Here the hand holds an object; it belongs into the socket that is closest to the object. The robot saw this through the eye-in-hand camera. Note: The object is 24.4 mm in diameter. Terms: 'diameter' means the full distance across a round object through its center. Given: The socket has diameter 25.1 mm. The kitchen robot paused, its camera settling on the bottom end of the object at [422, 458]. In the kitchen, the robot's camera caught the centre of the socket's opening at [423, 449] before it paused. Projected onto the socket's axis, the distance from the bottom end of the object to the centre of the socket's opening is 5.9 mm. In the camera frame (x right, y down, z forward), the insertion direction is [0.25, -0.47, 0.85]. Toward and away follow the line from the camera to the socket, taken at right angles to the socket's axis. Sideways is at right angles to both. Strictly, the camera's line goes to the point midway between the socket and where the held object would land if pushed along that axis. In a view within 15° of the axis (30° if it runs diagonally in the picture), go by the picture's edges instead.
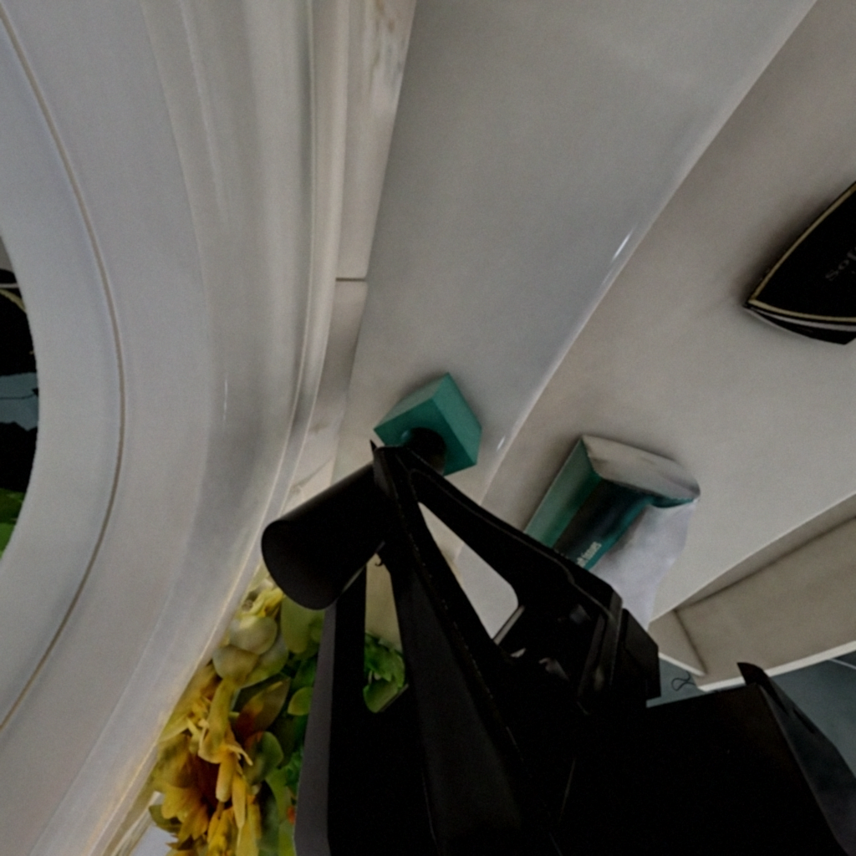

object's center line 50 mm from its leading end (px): [358, 513]
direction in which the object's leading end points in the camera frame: [0.39, -0.24, 0.89]
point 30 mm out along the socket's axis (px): [403, 488]
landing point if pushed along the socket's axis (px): [425, 452]
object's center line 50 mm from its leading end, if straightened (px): [381, 546]

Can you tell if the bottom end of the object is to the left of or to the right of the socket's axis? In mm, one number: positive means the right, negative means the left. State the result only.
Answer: +2

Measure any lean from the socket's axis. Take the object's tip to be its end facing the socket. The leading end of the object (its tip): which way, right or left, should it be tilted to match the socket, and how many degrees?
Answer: Left, 12.8°

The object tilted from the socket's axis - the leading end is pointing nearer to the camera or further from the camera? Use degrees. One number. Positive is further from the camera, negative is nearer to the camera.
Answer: +8.8
